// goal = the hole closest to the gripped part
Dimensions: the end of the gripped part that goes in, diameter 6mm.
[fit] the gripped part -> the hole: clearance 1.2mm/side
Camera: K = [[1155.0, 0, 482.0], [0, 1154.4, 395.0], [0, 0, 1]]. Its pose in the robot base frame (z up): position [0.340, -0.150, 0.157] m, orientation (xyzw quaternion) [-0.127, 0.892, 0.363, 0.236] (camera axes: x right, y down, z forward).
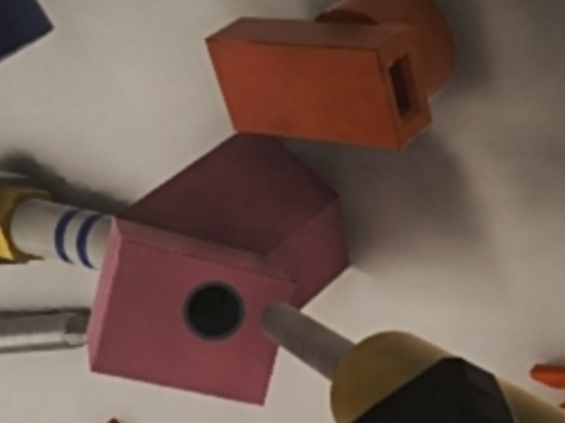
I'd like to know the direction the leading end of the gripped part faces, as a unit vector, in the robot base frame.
[0.76, 0.47, -0.45]
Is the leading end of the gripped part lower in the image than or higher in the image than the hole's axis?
Higher
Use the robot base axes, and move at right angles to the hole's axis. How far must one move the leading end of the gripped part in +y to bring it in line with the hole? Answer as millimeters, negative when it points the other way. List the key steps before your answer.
Move right ≈ -7.5 mm, along [-0.67, 0.11, -0.74]
Move down in the image ≈ 0.6 mm, along [-0.30, 0.87, 0.40]
y: -7.5 × 0.11 + 0.6 × 0.87 = -0.3 mm
Answer: -0.3
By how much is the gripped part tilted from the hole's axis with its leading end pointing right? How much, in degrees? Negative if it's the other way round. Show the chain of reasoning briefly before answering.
Leading end at (269, 315)
50 mm back along its center line: (385, 389)
If it were straight, that would be at (338, 392)
The difference has a component of 47.7 px right
At about 8.18 px/mm, that's 47.7 / 8.18 = 5.8 mm
Its tail end leans asin(5.8 / 50) = 7° that way, so its leading end points left
Answer: -7
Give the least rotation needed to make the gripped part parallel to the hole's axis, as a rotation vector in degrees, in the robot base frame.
[-2, 6, 3]
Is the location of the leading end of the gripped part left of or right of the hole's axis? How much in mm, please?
Right, 7.5 mm
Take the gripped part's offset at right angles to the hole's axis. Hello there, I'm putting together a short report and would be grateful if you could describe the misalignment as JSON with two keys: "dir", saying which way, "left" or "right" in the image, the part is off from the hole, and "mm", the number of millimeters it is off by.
{"dir": "right", "mm": 7.5}
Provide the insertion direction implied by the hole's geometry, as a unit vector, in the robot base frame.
[0.68, 0.49, -0.54]
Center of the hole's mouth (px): (214, 311)
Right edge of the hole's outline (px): (240, 309)
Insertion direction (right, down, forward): [-0.33, -0.25, 0.91]
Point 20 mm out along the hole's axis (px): (230, 335)
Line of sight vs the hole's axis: 12 deg
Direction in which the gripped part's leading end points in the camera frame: [-0.44, -0.24, 0.86]
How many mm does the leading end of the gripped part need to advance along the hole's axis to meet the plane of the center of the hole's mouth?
Can't tell exactly from nearly end-on: probably 0 to 12 mm. A look from the side would settle it.
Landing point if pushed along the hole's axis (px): (259, 304)
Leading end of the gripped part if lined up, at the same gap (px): (221, 322)
